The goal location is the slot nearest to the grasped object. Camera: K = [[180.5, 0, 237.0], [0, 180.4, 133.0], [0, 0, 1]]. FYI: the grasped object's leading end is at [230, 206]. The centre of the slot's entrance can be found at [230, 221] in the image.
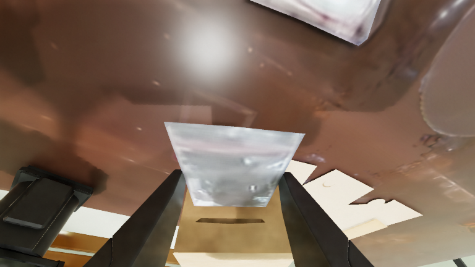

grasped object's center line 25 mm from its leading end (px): [230, 190]
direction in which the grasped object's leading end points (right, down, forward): [-0.04, 0.66, 0.75]
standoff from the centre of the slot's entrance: 16.7 mm
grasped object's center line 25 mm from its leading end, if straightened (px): [230, 185]
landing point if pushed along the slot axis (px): [230, 217]

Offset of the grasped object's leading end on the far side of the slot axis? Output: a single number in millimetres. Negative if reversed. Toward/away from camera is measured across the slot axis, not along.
2.8

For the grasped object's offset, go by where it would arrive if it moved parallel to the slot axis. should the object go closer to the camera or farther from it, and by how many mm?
closer to the camera, 2.8 mm

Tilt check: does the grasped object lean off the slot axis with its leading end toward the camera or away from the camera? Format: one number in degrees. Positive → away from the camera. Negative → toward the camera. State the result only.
7.3

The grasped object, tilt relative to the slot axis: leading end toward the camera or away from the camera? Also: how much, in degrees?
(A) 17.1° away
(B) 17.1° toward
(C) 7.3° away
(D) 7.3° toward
C
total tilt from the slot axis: 7.3°
